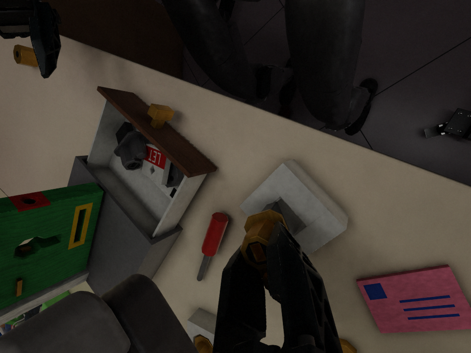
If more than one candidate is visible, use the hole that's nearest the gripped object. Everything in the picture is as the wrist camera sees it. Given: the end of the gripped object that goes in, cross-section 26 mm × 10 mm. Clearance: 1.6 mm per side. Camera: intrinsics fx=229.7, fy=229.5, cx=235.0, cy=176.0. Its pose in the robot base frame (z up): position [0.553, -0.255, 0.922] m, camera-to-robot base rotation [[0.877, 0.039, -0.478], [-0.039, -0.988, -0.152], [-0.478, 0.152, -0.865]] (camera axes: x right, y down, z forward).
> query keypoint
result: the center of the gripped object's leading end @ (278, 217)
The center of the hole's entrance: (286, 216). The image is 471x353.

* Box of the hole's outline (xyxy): [268, 196, 306, 236]
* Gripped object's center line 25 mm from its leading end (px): (270, 230)
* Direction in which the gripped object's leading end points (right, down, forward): [0.37, -0.20, 0.91]
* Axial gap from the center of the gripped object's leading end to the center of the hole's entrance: 3.2 mm
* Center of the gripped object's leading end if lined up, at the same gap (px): (285, 217)
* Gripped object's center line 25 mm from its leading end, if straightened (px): (266, 228)
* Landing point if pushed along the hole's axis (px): (279, 216)

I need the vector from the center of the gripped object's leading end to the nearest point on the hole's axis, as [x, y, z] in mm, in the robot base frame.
[6.3, 0.6, 0.0]

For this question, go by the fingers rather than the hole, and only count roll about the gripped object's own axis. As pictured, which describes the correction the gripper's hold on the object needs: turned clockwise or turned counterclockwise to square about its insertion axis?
It needs to be turned counterclockwise.

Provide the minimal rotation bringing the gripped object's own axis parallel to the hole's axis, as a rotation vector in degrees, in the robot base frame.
[-3, -7, 0]

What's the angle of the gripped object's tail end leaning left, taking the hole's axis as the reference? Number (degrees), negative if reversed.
-6.7

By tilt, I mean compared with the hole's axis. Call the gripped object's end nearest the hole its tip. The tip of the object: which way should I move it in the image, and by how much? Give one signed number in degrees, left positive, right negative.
-6.7°

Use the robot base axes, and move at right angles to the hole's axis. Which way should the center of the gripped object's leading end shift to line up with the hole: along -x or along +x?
+x

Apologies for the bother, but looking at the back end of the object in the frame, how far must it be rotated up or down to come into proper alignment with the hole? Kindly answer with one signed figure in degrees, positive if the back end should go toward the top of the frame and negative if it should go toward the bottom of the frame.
+2.2°

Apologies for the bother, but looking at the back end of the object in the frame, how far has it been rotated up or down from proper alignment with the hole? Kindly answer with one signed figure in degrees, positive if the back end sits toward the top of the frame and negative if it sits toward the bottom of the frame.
-2.2°

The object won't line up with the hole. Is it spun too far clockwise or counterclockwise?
It's spun 22.5° too far clockwise.

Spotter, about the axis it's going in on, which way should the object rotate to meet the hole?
Counterclockwise
